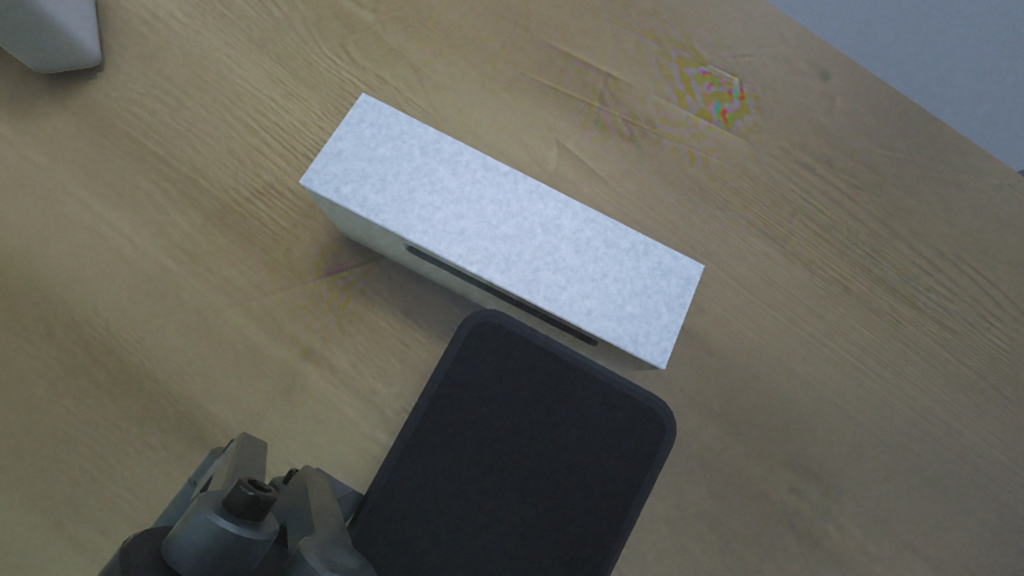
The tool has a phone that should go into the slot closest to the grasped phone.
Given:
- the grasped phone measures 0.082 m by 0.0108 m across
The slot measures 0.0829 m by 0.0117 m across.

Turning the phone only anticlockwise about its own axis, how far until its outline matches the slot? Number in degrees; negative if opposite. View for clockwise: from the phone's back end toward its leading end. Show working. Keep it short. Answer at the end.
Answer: Across its leading end, its midline runs from (491, 306) to (668, 401)
Matched to the slot, that would run from (491, 305) to (665, 400)
So it's rolled about 4° anticlockwise
Answer: -4

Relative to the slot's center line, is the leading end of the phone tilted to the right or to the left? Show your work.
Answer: Leading end at (577, 352)
50 mm back along its center line: (509, 484)
If it were straight, that would be at (514, 493)
The difference has a component of 6.1 px to the left
At about 3.09 px/mm, that's 6.1 / 3.09 = 2.0 mm
Its back end leans asin(2.0 / 50) = 2° that way, so its leading end points to the right
Answer: right

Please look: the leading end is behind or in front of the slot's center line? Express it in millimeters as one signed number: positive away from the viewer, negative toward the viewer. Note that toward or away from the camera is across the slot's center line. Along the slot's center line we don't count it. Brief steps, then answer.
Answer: Leading end at (577, 352), slot at (501, 295)
Gap along the axis ≈ 8.0 mm
Pushed straight in, it lands at (587, 332)
Its miss has a component of 4.6 px toward the viewer
Scale that way ≈ 0.61 px/mm
Offset = 4.6 / 0.61 = 7.5 mm
Answer: -7.5

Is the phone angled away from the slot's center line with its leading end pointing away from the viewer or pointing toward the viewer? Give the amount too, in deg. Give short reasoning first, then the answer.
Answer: If it were straight, the phone would be seen about 80° from end-on
It's seen about 88° from end-on
Its back end leans 88 - 80 = 8° away from the viewer, so its leading end points toward the viewer
Answer: 8° toward
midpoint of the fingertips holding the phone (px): (462, 566)
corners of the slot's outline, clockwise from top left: (402, 241), (603, 344), (594, 347), (406, 251)
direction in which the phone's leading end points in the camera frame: [0.48, -0.87, 0.09]
